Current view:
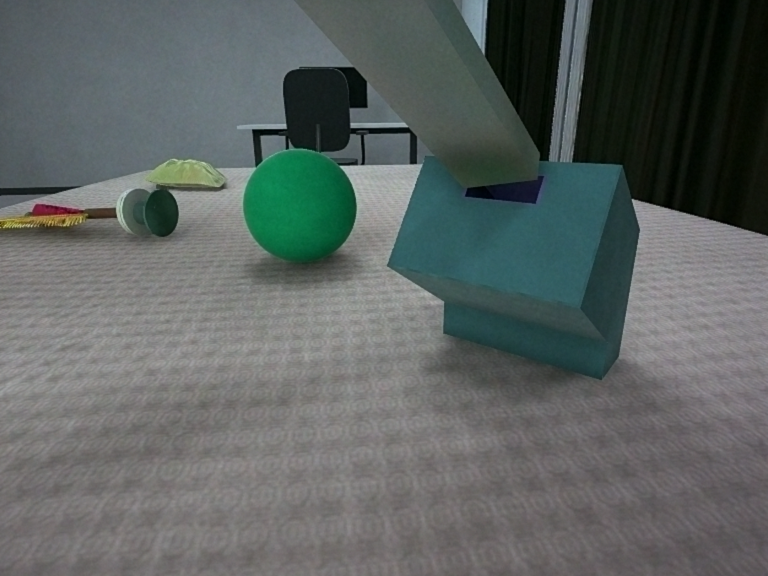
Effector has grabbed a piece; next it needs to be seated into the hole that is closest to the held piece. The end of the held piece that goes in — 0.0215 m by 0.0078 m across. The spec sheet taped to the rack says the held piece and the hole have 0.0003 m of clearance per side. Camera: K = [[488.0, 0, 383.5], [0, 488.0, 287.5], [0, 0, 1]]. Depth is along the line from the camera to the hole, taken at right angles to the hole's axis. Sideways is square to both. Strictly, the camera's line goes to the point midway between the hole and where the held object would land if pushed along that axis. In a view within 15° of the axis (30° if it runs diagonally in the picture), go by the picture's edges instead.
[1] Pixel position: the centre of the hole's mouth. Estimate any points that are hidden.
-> (502, 186)
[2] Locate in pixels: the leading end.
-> (500, 171)
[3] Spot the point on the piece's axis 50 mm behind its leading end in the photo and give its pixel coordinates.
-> (415, 54)
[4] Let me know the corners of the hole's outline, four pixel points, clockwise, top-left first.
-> (473, 171), (544, 175), (535, 203), (464, 196)
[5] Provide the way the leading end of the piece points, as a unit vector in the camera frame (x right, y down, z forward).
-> [0.53, 0.28, 0.80]
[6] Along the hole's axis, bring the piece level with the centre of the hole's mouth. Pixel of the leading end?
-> (505, 179)
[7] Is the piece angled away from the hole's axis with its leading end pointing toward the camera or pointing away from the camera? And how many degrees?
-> 0 degrees
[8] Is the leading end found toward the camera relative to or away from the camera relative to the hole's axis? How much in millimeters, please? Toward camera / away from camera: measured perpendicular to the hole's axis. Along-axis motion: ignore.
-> away, 1.5 mm
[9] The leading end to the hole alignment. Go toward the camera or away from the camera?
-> toward
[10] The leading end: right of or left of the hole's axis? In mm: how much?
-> right, 1.9 mm
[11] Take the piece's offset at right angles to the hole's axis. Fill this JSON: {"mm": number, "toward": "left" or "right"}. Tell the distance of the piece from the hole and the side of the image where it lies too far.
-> {"mm": 1.9, "toward": "right"}
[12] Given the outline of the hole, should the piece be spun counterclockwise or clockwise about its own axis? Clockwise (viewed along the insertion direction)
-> clockwise
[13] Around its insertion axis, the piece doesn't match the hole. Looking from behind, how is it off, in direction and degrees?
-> Counter-clockwise by 11°
